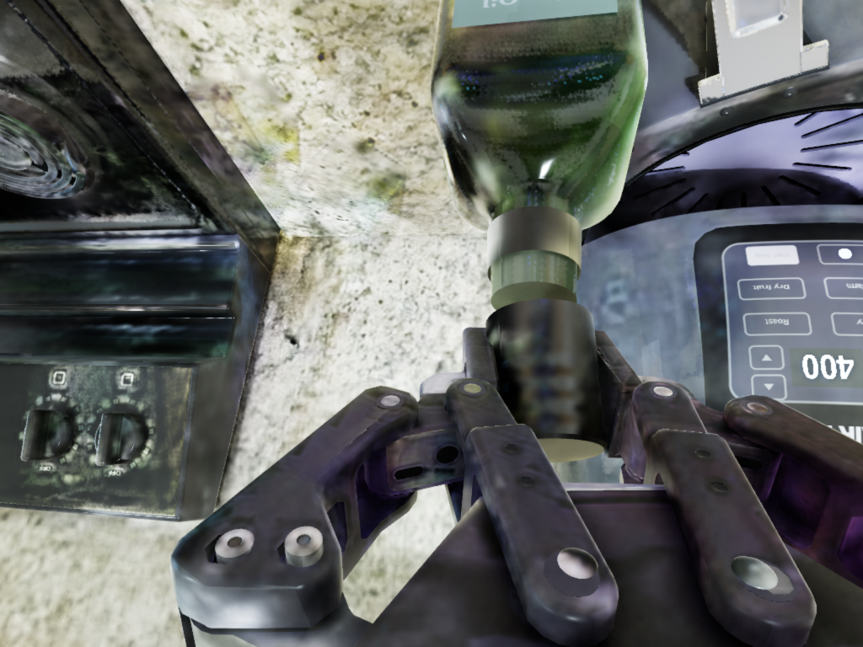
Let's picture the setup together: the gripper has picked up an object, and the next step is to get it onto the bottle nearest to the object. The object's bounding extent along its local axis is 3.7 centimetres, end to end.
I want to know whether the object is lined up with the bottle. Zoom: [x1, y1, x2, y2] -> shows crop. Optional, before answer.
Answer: [360, 150, 700, 490]
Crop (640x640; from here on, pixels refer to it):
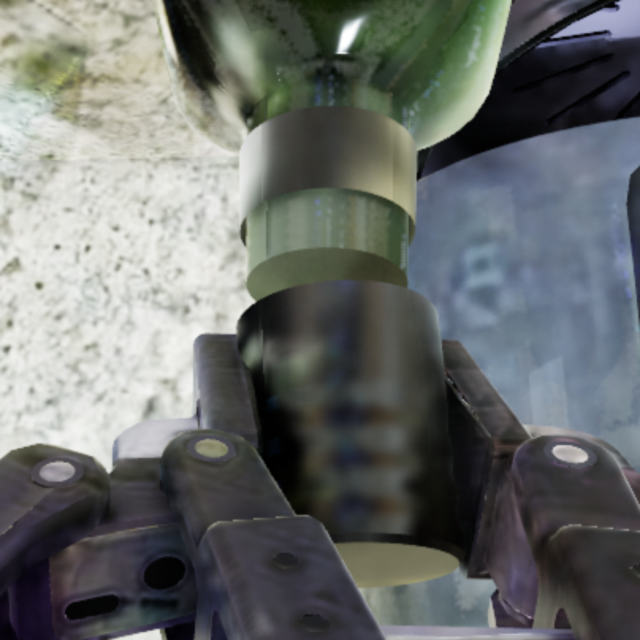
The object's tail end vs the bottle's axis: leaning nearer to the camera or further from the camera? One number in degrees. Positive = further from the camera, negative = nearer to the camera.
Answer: -1
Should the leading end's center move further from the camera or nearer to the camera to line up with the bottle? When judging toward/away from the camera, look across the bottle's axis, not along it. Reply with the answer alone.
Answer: further
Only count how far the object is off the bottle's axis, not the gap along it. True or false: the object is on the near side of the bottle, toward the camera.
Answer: True
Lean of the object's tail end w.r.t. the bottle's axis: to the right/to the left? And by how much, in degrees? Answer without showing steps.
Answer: right, 4°
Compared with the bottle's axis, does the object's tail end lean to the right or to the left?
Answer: right
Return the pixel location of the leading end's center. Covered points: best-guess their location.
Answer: x=335, y=326
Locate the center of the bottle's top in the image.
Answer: x=325, y=286
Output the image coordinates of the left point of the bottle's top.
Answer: x=245, y=286
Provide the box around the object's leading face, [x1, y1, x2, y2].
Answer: [236, 279, 438, 365]
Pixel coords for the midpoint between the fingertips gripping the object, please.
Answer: x=322, y=389
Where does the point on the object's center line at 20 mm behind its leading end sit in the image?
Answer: x=343, y=449
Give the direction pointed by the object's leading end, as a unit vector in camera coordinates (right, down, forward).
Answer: [0.02, -0.90, 0.43]
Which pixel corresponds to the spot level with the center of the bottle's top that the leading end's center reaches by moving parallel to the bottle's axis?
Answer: x=335, y=249
